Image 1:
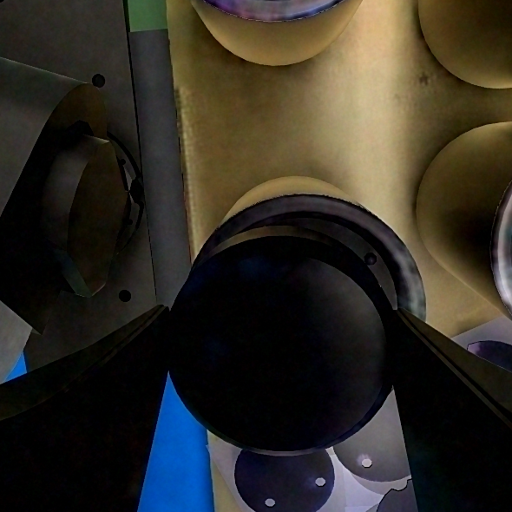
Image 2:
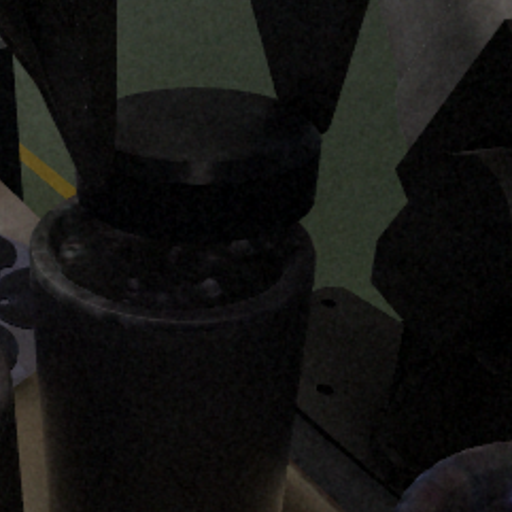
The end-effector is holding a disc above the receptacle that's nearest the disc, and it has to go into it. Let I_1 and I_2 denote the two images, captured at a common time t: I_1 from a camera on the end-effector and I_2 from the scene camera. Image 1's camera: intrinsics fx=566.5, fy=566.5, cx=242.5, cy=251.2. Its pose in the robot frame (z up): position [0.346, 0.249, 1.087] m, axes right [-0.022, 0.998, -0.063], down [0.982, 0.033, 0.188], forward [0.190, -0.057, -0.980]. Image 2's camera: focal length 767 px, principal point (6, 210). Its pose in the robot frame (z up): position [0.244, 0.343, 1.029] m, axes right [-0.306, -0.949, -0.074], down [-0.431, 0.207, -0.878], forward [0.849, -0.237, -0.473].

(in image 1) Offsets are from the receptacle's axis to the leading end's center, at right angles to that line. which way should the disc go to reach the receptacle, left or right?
right
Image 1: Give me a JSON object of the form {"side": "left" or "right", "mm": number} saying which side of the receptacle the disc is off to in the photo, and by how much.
{"side": "left", "mm": 6.5}
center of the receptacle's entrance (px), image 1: (303, 316)
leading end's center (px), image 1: (281, 330)
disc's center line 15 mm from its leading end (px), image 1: (280, 351)
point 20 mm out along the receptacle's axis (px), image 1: (306, 339)
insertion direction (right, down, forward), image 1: [0.06, -0.19, 0.98]
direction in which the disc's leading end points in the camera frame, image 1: [0.07, -0.22, 0.97]
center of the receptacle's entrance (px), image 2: (167, 237)
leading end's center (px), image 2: (191, 186)
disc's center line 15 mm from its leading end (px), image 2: (193, 131)
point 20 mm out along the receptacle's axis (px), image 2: (169, 167)
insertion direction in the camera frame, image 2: [0.07, 0.88, 0.47]
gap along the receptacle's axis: 13.1 mm
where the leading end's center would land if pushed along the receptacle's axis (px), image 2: (189, 231)
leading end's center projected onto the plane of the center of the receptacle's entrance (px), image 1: (280, 316)
